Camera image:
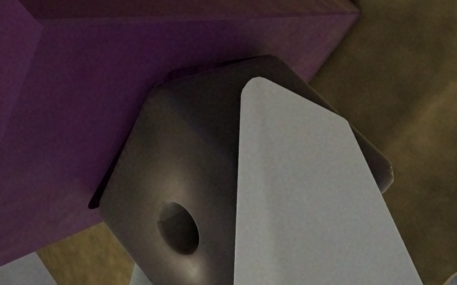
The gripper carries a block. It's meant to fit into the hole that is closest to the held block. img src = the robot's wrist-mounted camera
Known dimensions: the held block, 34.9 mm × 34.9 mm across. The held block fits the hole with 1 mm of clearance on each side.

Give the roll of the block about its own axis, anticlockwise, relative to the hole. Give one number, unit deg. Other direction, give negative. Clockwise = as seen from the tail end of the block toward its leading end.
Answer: 6

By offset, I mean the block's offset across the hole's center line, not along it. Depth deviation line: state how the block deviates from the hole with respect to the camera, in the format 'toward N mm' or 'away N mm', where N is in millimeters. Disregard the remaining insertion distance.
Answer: toward 4 mm

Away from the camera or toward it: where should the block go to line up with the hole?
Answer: Away from it

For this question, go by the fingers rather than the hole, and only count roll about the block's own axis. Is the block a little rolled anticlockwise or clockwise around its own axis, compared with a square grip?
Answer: Anticlockwise

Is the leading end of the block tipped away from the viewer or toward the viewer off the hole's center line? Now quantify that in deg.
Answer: Away, 1°
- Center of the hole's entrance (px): [185, 129]
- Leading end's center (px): [182, 127]
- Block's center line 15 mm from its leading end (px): [233, 182]
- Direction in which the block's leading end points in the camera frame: [-0.66, -0.69, 0.30]
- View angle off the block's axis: 68°

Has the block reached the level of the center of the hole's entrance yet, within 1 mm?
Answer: Yes
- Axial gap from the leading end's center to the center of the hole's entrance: 1 mm
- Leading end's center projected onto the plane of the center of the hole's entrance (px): [179, 123]
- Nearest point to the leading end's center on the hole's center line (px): [188, 132]
